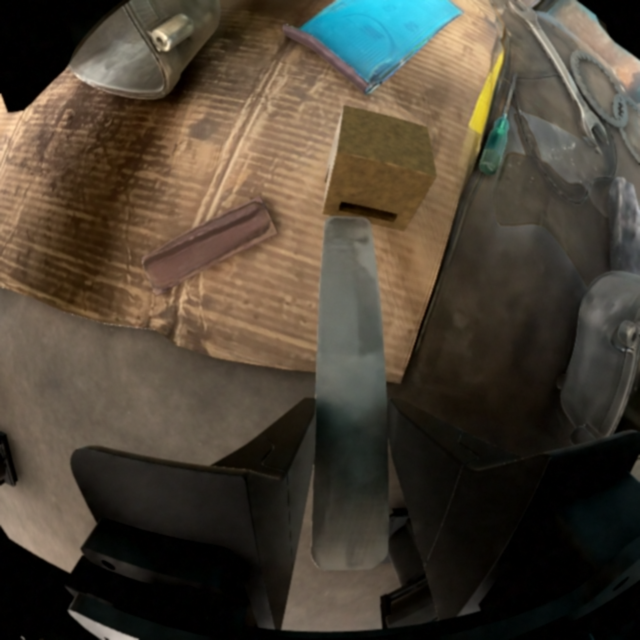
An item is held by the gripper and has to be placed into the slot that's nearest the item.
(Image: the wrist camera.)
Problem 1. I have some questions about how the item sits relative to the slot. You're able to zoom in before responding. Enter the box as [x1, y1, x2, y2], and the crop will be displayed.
[270, 160, 500, 390]
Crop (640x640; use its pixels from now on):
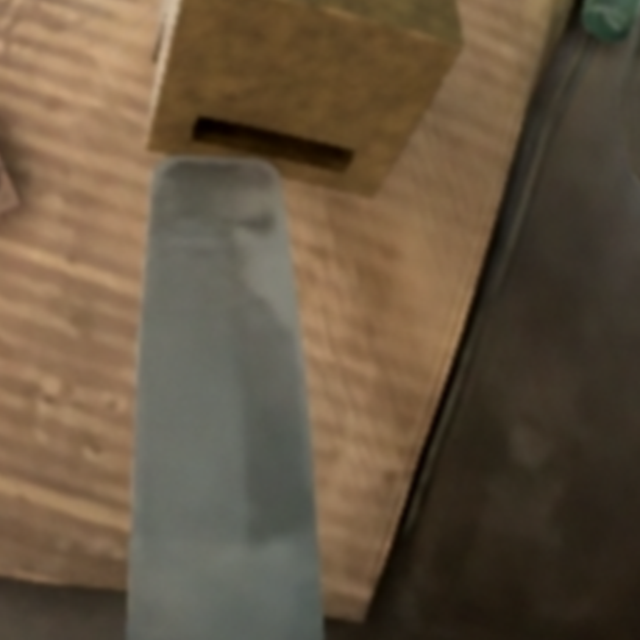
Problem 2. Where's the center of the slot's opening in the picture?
(273, 144)
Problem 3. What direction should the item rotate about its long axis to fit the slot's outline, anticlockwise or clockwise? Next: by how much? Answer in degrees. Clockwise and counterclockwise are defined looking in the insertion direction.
Clockwise, 8°
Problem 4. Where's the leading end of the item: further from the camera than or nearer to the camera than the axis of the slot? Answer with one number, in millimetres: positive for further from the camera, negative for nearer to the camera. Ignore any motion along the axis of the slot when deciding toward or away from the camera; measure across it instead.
0.9
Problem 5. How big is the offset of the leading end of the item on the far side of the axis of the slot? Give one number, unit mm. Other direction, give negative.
0.9
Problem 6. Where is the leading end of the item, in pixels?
(217, 159)
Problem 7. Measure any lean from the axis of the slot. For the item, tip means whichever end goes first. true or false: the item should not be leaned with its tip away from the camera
true
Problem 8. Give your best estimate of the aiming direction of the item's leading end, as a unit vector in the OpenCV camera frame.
[0.03, -0.88, 0.47]
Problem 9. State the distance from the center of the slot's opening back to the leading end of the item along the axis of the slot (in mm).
4.0 mm
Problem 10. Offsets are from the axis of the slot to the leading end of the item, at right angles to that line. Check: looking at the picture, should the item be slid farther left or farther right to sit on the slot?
Farther right
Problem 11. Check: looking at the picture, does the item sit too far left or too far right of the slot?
Too far left
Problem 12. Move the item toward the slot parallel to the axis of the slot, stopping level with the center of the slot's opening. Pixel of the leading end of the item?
(218, 143)
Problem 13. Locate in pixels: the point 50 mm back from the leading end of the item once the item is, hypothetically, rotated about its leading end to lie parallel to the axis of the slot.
(192, 411)
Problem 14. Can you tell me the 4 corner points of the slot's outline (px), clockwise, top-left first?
(196, 114), (357, 150), (345, 174), (188, 140)
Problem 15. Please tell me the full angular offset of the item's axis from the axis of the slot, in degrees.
8°
